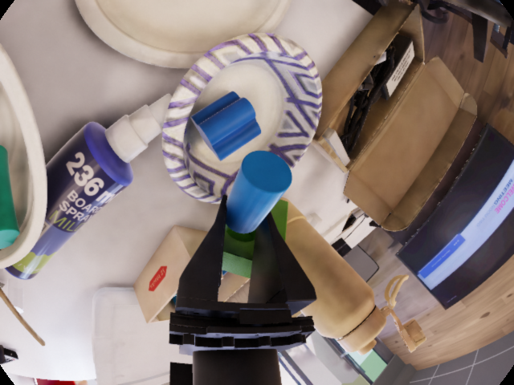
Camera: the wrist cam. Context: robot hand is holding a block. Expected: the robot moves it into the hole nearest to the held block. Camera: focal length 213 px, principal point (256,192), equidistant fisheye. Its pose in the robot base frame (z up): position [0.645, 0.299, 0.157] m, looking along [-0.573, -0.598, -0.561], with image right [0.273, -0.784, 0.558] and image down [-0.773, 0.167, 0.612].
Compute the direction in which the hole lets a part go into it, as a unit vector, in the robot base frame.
[-1.00, 0.00, 0.00]

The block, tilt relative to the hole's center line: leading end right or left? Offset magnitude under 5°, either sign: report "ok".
left

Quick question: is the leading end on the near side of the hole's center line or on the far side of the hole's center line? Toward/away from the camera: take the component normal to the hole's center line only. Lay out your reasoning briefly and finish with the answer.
Leading end at (241,215), hole at (242,228)
Gap along the axis ≈ 28.2 mm
Pushed straight in, it lands at (234,239)
Its miss has a component of 12.5 px to the near side
Scale that way ≈ 0.82 px/mm
Offset = 12.5 / 0.82 = 15.2 mm
So: near side

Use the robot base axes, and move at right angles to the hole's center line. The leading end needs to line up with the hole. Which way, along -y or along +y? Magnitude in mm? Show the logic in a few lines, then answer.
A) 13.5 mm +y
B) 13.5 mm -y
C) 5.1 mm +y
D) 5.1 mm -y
Move right ≈ 3.8 mm, along [0.00, -0.70, 0.71]
Move to the far side ≈ 15.2 mm, along [0.00, -0.71, -0.70]
y: 3.8 × -0.7 + 15.2 × -0.71 = -13.5 mm
So: B

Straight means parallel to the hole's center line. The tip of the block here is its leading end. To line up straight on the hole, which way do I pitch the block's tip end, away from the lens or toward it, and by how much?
Toward the lens, 19°

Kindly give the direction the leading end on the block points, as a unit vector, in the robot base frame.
[-0.94, -0.15, -0.30]
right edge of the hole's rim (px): (258,233)
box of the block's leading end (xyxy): [222, 199, 259, 233]
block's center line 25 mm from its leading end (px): (250,200)
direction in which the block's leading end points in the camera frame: [-0.30, 0.52, 0.80]
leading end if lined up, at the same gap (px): (250,205)
